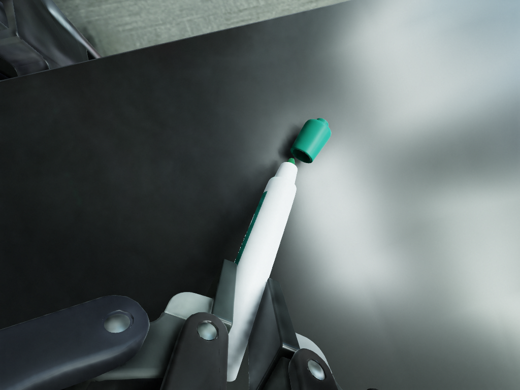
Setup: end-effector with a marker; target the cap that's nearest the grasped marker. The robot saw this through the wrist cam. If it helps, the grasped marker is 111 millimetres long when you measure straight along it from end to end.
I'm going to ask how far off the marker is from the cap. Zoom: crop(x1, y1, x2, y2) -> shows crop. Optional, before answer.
crop(240, 130, 340, 230)
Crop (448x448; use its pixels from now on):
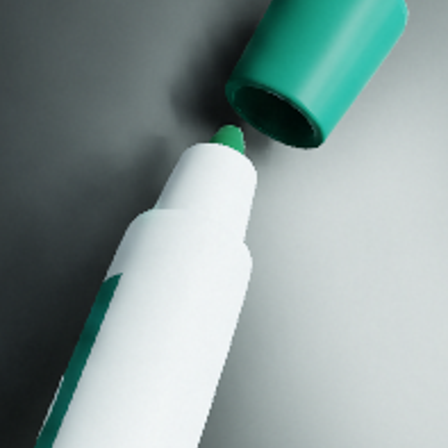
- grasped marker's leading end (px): (232, 131)
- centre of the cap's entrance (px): (272, 116)
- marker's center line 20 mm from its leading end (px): (191, 242)
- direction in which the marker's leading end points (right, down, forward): [0.34, -0.82, 0.46]
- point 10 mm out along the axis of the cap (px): (235, 170)
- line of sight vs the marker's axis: 50°
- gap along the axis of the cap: 6 mm
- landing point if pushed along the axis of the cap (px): (255, 97)

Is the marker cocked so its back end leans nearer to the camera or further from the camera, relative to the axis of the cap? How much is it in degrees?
19° nearer

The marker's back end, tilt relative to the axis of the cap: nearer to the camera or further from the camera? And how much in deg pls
19° nearer

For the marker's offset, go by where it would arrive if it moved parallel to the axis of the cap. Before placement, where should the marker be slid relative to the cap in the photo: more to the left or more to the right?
It should be slid more to the right.

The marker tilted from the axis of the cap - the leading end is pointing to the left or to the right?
left

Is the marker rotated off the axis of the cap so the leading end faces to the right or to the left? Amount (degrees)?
11° left

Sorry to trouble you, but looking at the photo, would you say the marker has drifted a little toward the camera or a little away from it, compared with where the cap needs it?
toward

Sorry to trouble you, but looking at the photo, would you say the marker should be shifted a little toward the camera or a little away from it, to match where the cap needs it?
away
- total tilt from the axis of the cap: 22°
